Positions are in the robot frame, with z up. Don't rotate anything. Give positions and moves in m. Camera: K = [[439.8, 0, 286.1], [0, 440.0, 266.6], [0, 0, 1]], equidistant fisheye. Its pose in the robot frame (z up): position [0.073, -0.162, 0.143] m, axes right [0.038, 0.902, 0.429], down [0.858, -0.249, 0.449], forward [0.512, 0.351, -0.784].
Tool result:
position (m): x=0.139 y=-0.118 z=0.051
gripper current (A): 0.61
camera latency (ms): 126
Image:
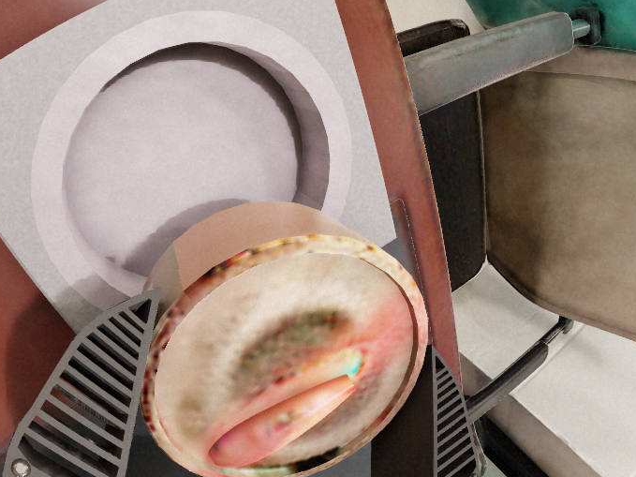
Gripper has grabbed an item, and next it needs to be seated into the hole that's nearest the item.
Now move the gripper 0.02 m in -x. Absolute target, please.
x=0.119 y=-0.118 z=0.051
